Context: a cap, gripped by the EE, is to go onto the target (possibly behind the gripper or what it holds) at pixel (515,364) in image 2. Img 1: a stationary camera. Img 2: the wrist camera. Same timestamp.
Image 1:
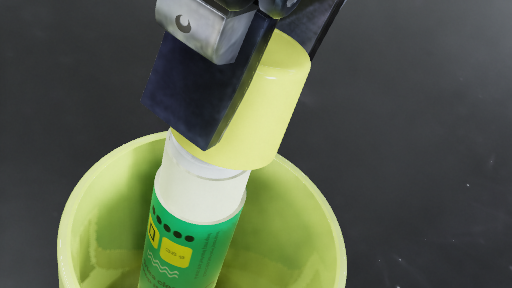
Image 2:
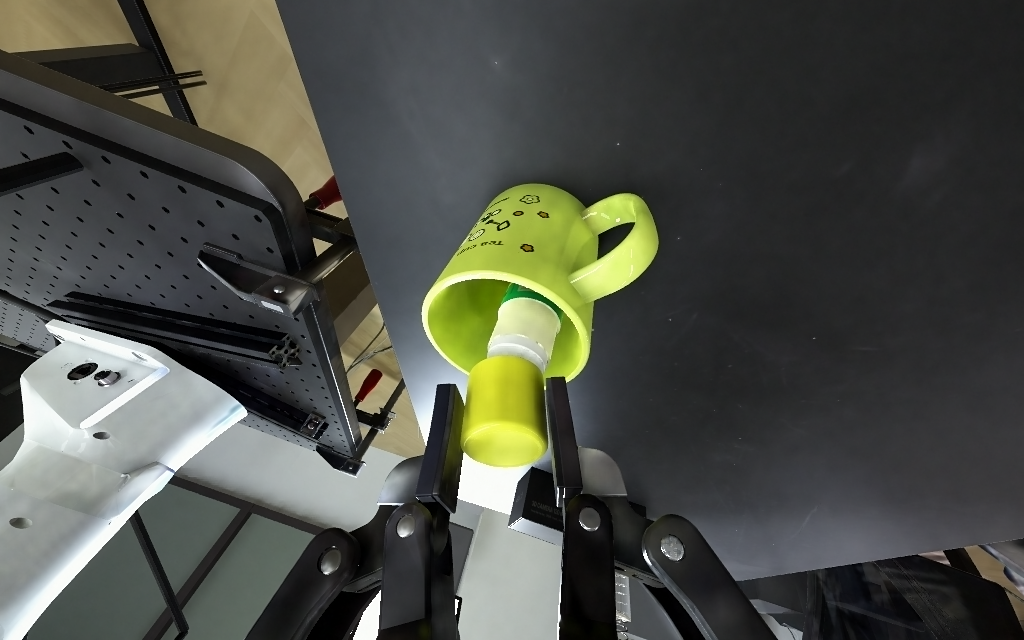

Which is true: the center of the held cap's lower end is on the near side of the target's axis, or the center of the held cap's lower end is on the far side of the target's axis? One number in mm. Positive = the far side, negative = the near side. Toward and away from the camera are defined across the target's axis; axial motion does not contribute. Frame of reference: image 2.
5
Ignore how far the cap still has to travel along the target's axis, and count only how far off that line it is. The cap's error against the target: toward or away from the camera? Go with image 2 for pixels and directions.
Away
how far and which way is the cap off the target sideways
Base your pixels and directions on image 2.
2 mm left
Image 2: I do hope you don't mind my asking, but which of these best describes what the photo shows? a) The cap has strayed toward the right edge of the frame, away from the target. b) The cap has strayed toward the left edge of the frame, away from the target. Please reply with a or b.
b
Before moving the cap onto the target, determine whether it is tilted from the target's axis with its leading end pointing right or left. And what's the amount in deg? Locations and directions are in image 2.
13 deg left
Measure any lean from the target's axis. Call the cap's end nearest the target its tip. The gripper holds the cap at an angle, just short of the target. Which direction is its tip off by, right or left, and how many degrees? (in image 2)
Left, 13 degrees
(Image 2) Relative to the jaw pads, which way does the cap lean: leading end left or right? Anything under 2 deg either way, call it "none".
none
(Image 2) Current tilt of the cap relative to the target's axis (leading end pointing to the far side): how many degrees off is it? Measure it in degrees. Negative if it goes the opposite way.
7
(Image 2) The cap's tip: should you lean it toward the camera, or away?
toward
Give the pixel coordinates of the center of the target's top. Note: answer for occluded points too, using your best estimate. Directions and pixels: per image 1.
(214, 133)
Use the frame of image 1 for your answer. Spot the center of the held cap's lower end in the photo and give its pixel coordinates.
(223, 135)
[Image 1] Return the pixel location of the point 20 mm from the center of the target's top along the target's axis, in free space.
(227, 82)
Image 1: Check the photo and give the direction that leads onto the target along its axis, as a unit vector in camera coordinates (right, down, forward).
[-0.22, 0.66, 0.72]
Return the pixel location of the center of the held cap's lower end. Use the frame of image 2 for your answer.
(506, 380)
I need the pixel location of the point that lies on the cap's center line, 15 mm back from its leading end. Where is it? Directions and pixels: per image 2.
(505, 412)
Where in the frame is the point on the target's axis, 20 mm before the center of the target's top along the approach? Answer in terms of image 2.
(502, 407)
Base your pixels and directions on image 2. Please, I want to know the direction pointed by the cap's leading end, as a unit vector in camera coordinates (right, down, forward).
[0.01, -0.65, 0.76]
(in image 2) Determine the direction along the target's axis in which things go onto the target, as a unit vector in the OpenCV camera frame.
[0.25, -0.69, 0.68]
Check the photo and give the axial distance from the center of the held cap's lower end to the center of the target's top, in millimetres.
5
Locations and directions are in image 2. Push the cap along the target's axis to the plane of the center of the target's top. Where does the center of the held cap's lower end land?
(509, 370)
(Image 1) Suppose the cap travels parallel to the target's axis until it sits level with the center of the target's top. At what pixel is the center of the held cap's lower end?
(220, 147)
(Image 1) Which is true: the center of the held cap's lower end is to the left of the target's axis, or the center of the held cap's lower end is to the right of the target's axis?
right
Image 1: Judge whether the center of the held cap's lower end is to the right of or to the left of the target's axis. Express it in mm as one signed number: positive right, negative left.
3
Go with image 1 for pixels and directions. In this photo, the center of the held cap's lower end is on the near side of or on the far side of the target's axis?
near side
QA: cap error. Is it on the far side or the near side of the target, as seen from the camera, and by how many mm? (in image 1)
Near side, 5 mm
